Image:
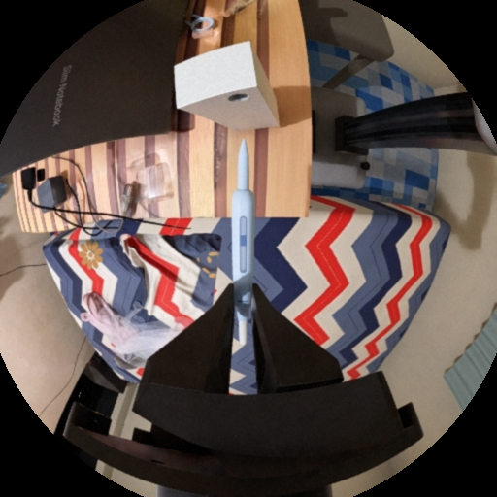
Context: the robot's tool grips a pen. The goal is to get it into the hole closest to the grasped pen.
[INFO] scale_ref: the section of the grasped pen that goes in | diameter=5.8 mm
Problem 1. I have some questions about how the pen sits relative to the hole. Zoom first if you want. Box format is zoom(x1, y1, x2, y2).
zoom(180, 60, 310, 190)
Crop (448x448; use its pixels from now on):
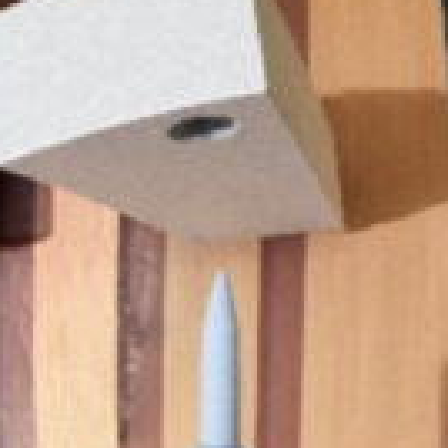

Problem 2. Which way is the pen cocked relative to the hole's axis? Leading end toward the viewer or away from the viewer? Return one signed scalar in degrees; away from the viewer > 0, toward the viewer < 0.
4.4

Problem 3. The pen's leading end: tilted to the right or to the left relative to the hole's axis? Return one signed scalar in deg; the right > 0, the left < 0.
6.9

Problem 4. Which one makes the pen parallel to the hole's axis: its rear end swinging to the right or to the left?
right

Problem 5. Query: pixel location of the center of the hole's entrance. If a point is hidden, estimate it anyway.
[203, 129]

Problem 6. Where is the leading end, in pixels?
[221, 271]

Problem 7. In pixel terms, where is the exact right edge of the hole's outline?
[241, 126]

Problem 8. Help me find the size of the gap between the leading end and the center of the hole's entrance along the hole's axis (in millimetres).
24.0 mm

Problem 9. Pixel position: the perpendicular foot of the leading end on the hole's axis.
[220, 271]

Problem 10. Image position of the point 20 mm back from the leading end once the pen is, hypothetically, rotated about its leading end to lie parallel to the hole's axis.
[236, 398]

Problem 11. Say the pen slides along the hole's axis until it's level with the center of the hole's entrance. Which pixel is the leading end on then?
[204, 129]
